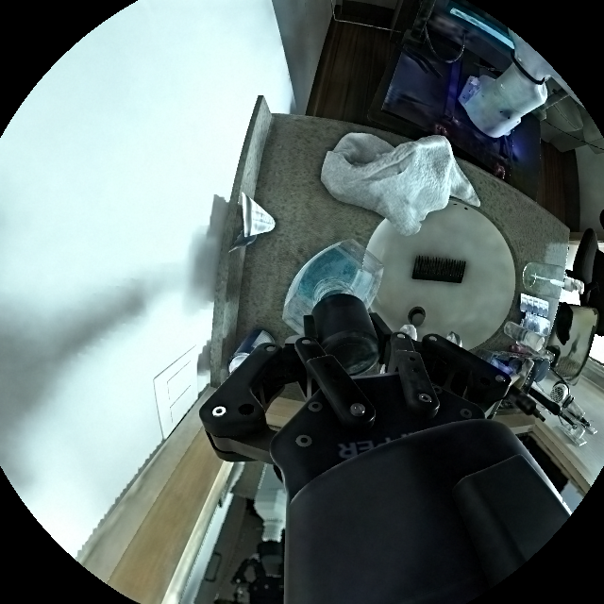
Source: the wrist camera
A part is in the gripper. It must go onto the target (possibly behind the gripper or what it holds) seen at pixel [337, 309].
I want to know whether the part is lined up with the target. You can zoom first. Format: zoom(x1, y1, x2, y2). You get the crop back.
zoom(280, 270, 400, 390)
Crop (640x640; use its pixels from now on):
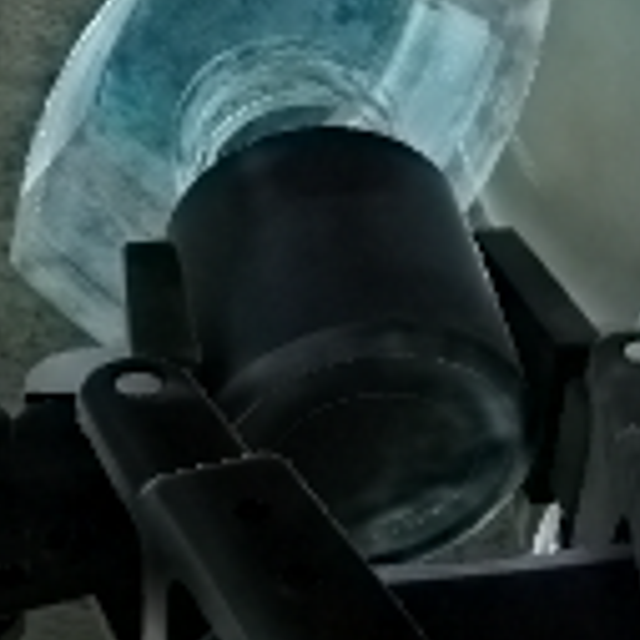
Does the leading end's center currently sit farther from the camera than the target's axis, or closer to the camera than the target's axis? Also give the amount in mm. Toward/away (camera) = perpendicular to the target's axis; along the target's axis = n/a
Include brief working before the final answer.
Leading end at (314, 251), target at (306, 210)
Gap along the axis ≈ 11.2 mm
Pushed straight on, it lands at (308, 231)
Its miss has a component of 20.4 px farther from the camera
Scale that way ≈ 6.57 px/mm
Offset = 20.4 / 6.57 = 3.1 mm
=> Farther, 3.1 mm
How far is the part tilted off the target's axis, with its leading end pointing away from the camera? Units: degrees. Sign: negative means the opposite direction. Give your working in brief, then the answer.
Leading end at (314, 251)
30 mm back along its center line: (352, 399)
If it were straight, that would be at (334, 322)
The difference has a component of 84.5 px farther from the camera
At about 7.84 px/mm, that's 84.5 / 7.84 = 10.8 mm
Its back end leans asin(10.8 / 30) = 21° that way, so its leading end points closer to the camera
=> -21
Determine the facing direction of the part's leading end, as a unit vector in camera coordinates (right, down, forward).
[-0.03, -0.54, 0.84]
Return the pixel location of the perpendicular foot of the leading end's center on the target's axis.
(312, 230)
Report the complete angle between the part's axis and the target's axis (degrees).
21°
